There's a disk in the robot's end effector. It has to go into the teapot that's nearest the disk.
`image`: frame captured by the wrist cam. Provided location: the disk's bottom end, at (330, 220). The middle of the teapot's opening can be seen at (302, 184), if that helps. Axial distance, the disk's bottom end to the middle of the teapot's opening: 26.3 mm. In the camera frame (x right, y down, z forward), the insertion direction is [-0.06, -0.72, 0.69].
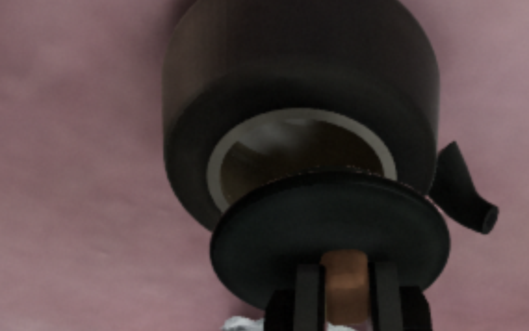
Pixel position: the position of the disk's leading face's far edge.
(329, 266)
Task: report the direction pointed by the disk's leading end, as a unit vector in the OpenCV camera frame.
[-0.07, -0.76, 0.65]
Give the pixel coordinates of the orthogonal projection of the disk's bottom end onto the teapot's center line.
(302, 250)
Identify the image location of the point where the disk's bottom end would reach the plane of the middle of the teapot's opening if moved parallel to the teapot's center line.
(328, 154)
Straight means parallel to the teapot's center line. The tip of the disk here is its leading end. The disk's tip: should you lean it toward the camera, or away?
away
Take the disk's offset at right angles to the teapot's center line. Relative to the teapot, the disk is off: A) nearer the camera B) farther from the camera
A
